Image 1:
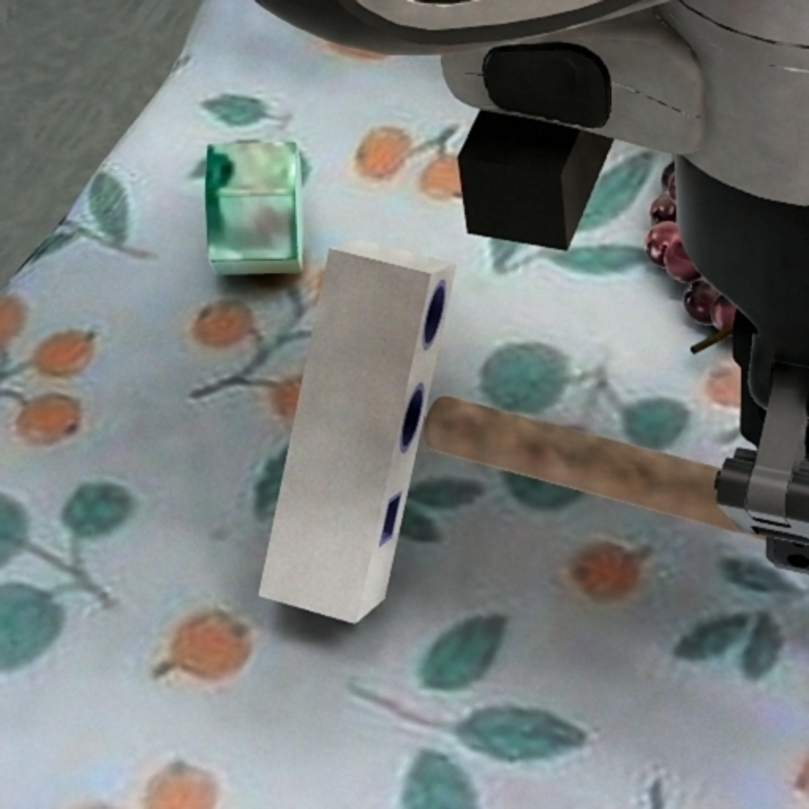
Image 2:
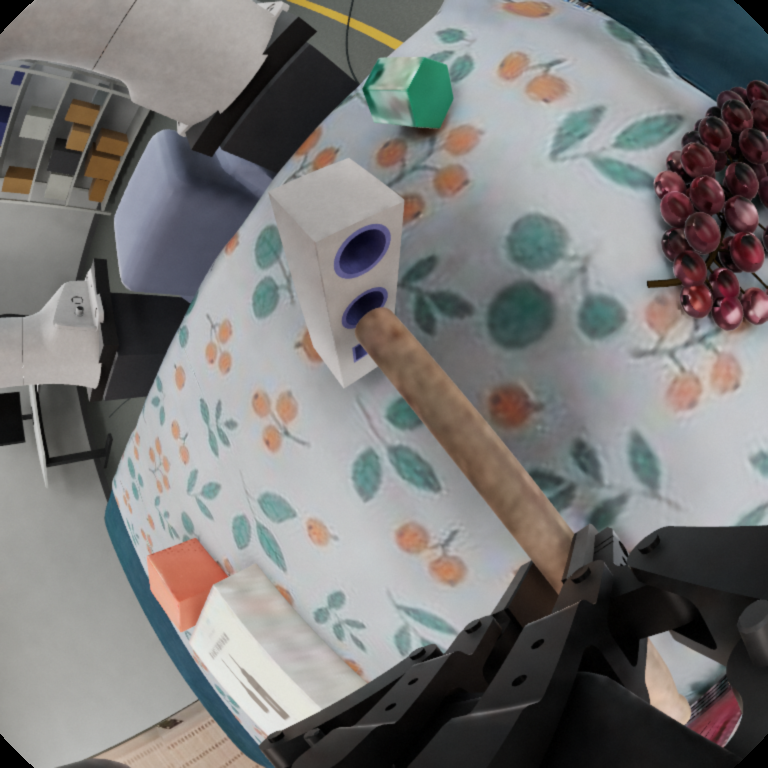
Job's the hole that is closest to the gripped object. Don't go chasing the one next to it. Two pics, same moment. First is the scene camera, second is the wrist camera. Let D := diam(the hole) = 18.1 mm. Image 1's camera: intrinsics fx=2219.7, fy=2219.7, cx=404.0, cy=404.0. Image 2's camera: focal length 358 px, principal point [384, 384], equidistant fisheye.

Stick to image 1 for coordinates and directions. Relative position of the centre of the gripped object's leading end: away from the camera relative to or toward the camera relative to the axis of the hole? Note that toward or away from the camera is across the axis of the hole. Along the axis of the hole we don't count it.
Toward
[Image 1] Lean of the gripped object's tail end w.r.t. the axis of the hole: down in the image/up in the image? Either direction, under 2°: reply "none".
none
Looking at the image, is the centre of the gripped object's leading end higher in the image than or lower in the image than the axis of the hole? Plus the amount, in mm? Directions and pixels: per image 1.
0.6 mm higher
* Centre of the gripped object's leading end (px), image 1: [426, 419]
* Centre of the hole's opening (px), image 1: [412, 417]
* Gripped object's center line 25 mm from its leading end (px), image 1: [505, 440]
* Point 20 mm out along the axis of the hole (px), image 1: [474, 434]
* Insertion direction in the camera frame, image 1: [-0.94, -0.25, 0.22]
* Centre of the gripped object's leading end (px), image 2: [367, 318]
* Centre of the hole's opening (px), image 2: [365, 308]
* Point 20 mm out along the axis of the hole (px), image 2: [396, 344]
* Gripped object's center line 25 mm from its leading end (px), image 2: [408, 365]
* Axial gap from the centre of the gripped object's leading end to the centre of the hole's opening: 4.9 mm
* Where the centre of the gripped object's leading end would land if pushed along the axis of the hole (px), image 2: [360, 309]
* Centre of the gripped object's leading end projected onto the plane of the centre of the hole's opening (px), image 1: [411, 415]
